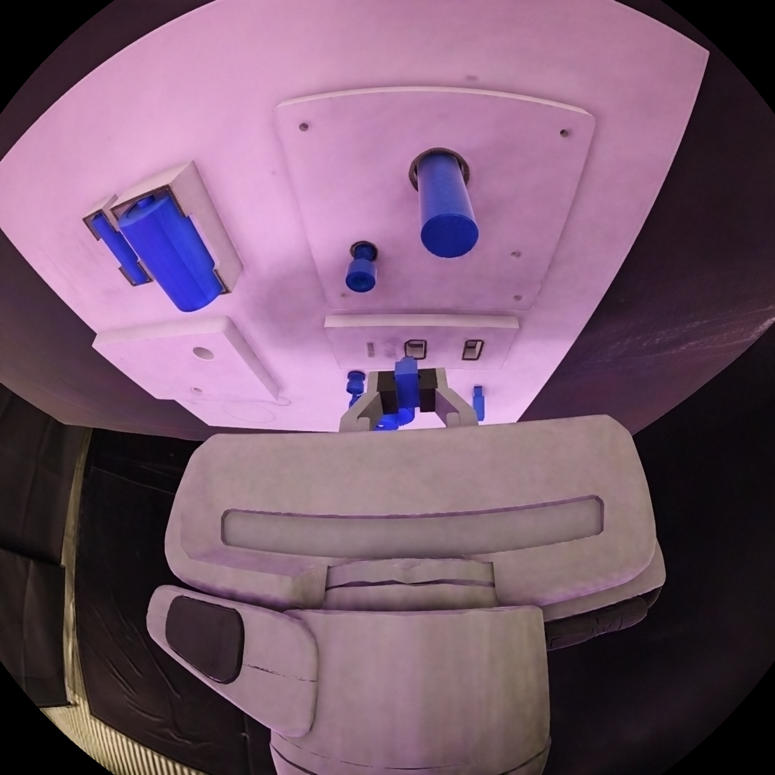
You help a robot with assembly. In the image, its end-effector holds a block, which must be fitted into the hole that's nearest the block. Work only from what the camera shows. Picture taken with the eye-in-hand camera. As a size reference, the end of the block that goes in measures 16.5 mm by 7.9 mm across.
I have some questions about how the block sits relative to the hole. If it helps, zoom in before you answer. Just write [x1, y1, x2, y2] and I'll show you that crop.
[330, 300, 480, 450]
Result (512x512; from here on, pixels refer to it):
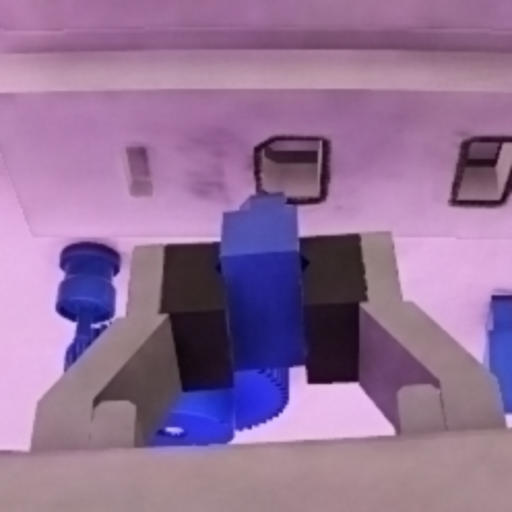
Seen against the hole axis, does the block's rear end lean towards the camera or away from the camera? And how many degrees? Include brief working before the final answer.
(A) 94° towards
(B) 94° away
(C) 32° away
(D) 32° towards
If it were straight, the block would be seen about 60° from end-on
It's seen about 28° from end-on
Its rear end leans 60 - 28 = 32° towards the camera, so its leading end points away from the camera
Answer: D
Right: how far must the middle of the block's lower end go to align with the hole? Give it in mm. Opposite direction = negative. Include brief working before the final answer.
Leading end at (265, 235), hole at (292, 171)
Gap along the axis ≈ 18.1 mm
Pushed straight in, it lands at (266, 150)
Its miss has a component of 25.3 px left
Scale that way ≈ 5.44 px/mm
Offset = 25.3 / 5.44 = 4.7 mm
Answer: +4.7
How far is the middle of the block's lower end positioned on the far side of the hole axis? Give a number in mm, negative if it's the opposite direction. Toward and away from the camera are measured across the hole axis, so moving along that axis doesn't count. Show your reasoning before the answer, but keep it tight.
Leading end at (265, 235), hole at (292, 171)
Gap along the axis ≈ 18.1 mm
Pushed straight in, it lands at (266, 150)
Its miss has a component of 21.4 px towards the camera
Scale that way ≈ 3.06 px/mm
Offset = 21.4 / 3.06 = 7.0 mm
Answer: -7.0
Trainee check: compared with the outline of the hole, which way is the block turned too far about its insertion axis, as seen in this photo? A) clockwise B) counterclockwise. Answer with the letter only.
B
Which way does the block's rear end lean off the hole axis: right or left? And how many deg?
1° right
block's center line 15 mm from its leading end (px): (266, 279)
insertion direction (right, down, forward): [0.04, -0.89, 0.46]
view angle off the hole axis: 56°
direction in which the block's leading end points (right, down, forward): [0.05, -0.51, 0.86]
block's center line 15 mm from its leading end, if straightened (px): (265, 313)
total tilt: 32°
